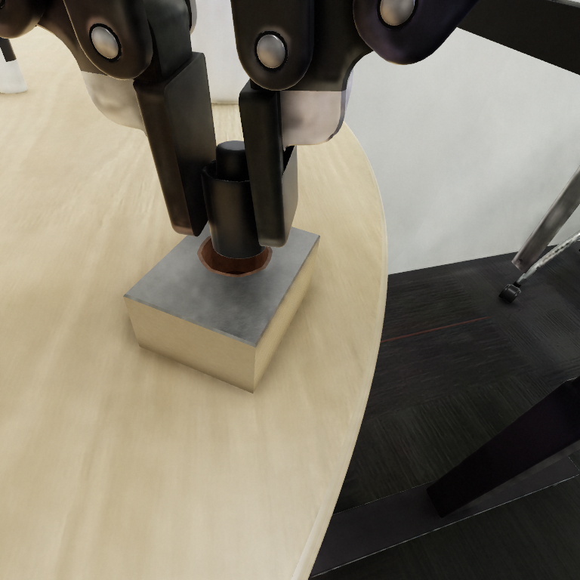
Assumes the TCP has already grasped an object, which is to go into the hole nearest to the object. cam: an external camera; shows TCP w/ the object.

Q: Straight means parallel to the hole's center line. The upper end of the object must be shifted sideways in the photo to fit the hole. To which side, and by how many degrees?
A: Right, 2°
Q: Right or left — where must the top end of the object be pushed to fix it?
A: It must be pushed to the right.
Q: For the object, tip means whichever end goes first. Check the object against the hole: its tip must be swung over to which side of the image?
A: Left
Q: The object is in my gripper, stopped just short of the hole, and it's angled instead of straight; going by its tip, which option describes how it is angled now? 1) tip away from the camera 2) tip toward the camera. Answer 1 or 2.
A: 2
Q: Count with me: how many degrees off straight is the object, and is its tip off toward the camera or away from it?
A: 6 degrees, toward the camera.
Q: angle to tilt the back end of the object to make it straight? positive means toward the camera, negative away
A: +6°
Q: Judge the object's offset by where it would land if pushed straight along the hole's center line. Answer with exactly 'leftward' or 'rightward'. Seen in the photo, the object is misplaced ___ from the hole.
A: rightward
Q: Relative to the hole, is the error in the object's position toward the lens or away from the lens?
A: Toward the lens
